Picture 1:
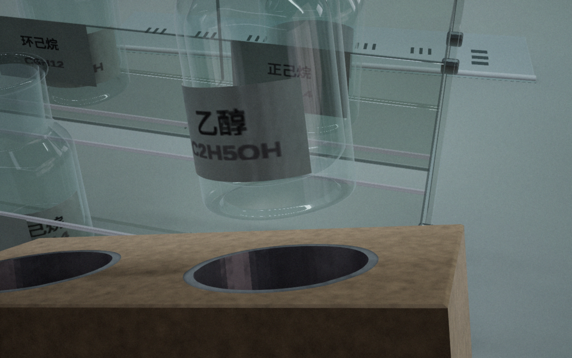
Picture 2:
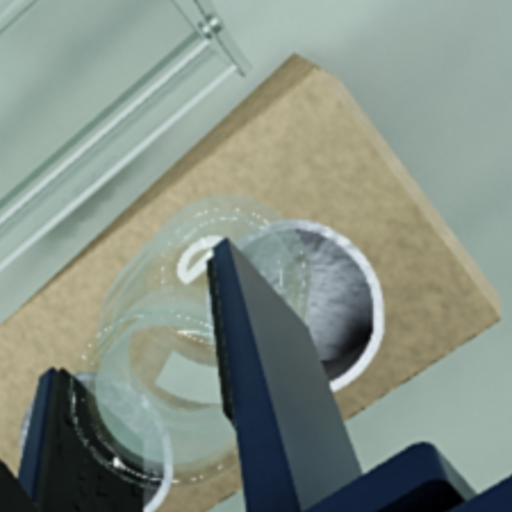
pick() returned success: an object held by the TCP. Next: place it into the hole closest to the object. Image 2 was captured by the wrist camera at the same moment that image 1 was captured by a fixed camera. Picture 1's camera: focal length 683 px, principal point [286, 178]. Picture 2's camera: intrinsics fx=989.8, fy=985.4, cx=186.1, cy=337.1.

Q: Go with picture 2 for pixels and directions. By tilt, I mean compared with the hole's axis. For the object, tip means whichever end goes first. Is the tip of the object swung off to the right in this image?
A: No.

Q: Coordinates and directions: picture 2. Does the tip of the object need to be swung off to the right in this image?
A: Yes.

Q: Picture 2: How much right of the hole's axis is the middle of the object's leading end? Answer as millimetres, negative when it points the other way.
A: -14.6

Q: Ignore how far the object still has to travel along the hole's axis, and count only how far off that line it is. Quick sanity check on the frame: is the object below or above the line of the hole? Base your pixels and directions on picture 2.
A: Above

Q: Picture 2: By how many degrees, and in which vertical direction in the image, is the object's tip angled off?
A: 6.8° up
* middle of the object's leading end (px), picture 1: [280, 196]
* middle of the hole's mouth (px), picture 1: [281, 265]
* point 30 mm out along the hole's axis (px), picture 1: [271, 149]
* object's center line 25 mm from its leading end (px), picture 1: [269, 109]
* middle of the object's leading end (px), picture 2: [228, 275]
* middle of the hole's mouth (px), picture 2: [292, 310]
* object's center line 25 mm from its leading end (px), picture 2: [215, 301]
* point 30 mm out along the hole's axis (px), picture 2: [271, 331]
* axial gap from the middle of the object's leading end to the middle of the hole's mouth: 15.3 mm
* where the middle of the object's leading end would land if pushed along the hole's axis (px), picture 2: [242, 267]
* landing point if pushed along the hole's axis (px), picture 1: [285, 249]

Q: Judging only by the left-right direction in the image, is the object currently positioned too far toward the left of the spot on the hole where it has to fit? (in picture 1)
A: No
